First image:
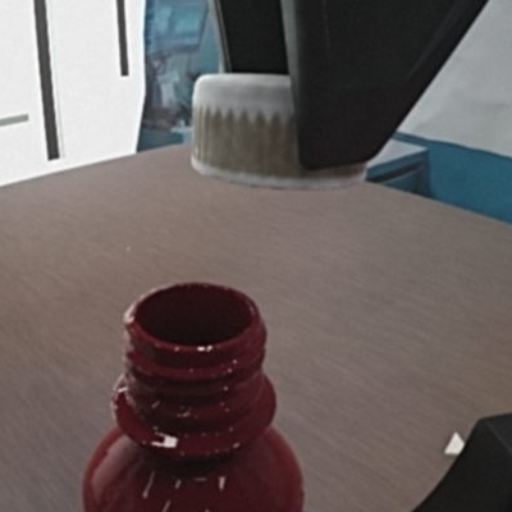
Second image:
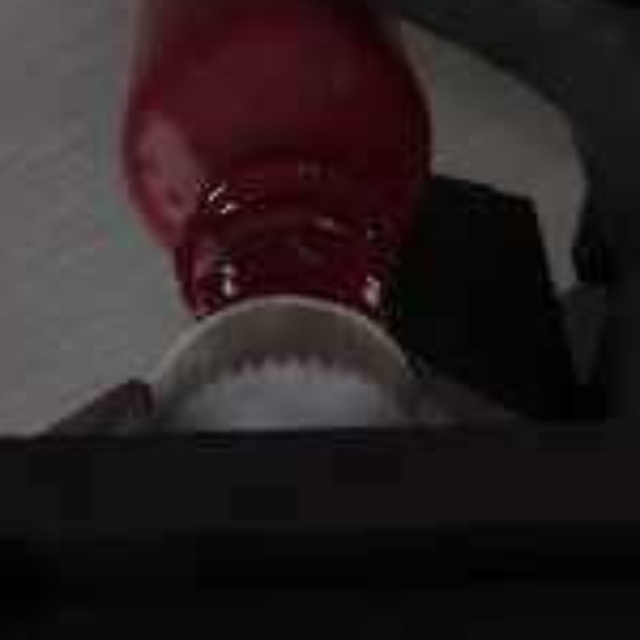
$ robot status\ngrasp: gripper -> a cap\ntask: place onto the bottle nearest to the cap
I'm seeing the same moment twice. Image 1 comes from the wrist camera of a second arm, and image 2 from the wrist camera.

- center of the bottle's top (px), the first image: (194, 312)
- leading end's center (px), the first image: (279, 166)
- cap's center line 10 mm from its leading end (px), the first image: (281, 109)
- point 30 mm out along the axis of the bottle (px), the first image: (192, 148)
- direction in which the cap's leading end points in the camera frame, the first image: [0.02, 0.90, 0.43]
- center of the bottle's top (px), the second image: (293, 359)
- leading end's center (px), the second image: (283, 409)
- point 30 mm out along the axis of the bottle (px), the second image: (308, 554)
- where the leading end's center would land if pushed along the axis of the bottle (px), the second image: (274, 260)
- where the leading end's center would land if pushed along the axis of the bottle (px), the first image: (272, 296)
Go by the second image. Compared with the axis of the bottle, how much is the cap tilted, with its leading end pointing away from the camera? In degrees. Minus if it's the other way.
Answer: +2
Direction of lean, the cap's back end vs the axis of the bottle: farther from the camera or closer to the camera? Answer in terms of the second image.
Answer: closer
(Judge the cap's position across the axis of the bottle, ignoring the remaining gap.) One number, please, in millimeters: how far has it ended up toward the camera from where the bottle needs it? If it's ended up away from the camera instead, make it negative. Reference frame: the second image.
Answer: +16.0 mm
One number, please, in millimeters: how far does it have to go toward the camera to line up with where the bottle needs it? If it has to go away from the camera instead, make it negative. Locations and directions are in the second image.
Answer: -16.0 mm
